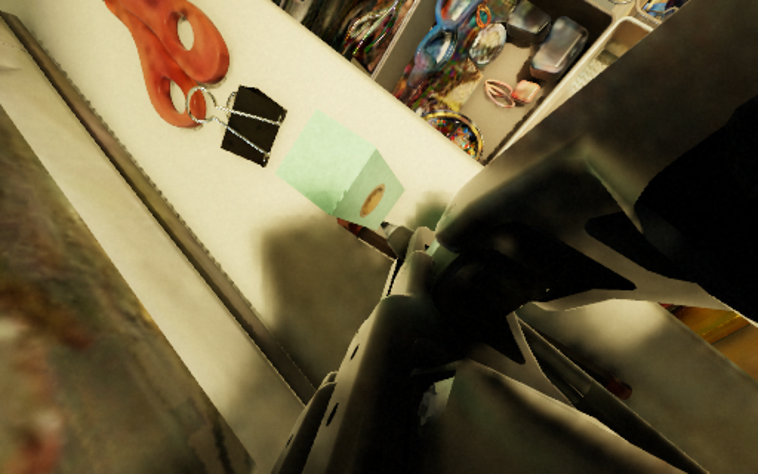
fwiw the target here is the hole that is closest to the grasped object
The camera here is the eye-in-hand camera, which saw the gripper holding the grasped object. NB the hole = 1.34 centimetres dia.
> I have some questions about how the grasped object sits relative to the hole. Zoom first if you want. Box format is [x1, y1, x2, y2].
[320, 130, 470, 280]
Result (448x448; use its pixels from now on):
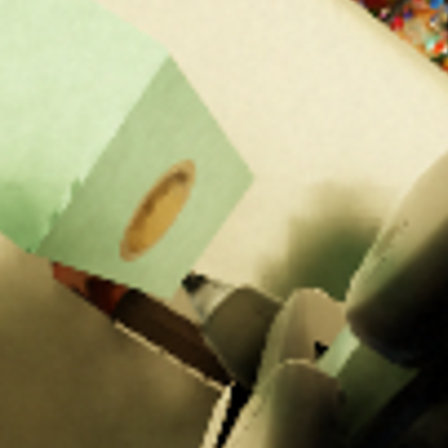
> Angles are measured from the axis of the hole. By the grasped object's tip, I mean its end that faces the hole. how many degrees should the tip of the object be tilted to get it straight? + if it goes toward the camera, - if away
+10°
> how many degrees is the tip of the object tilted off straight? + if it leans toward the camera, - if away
-10°
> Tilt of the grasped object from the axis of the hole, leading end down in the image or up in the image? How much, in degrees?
4° up
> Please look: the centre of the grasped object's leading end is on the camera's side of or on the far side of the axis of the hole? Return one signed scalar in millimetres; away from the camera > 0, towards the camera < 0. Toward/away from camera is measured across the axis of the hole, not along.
4.3
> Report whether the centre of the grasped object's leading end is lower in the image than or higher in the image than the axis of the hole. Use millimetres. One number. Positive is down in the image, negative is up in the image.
5.2
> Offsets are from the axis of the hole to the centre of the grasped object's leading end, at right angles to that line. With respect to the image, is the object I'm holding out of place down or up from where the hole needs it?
down
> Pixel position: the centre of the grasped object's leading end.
x=187, y=277
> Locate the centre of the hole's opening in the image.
x=158, y=212
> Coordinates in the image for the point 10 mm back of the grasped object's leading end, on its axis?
x=237, y=320
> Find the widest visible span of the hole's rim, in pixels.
97
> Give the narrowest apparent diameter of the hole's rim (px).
32
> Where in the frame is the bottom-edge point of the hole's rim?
x=130, y=251
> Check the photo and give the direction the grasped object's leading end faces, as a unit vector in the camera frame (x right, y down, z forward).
[-0.68, -0.61, 0.40]
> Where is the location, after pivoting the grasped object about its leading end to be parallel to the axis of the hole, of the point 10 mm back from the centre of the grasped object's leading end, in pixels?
x=243, y=318
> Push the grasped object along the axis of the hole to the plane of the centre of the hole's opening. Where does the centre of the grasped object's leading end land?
x=145, y=247
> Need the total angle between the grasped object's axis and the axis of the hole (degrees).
11
